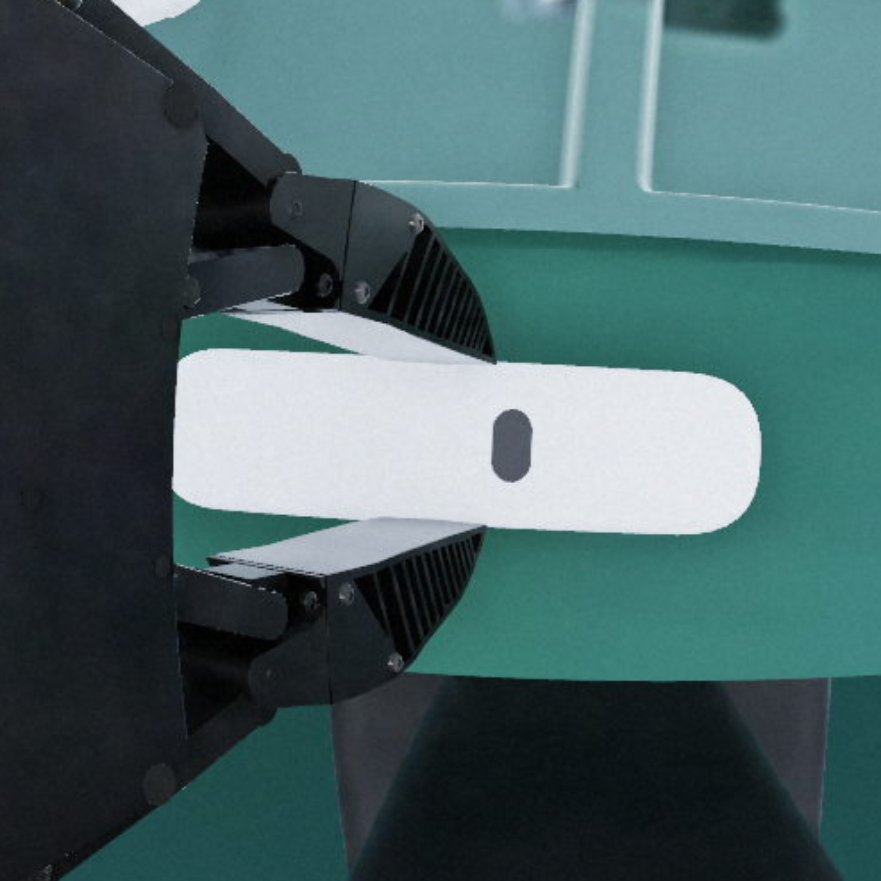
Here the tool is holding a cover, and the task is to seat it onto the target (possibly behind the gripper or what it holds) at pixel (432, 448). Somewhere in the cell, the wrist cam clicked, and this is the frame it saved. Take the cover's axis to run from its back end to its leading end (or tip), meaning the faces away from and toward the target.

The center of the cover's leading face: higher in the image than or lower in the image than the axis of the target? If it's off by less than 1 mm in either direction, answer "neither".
Higher
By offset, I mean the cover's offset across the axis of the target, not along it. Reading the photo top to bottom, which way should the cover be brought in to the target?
Toward the bottom
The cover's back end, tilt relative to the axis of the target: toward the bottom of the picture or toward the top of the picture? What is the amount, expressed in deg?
Up, 1°
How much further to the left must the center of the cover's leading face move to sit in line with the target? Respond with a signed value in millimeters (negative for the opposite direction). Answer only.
2
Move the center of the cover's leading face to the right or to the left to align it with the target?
Left
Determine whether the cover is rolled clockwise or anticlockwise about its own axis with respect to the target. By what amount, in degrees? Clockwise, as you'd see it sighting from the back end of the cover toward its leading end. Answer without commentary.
0°
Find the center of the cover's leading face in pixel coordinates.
(439, 441)
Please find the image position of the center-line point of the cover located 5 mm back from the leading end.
(436, 441)
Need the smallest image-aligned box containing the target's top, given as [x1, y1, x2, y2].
[157, 362, 742, 533]
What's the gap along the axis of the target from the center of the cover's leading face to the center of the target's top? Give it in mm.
Hard to tell when looking along the axis: about 0 to 13 mm. A side view would help.
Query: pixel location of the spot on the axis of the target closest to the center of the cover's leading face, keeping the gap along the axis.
(431, 448)
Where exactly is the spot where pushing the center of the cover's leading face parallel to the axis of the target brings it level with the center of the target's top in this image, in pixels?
(441, 441)
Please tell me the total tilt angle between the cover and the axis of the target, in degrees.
2°
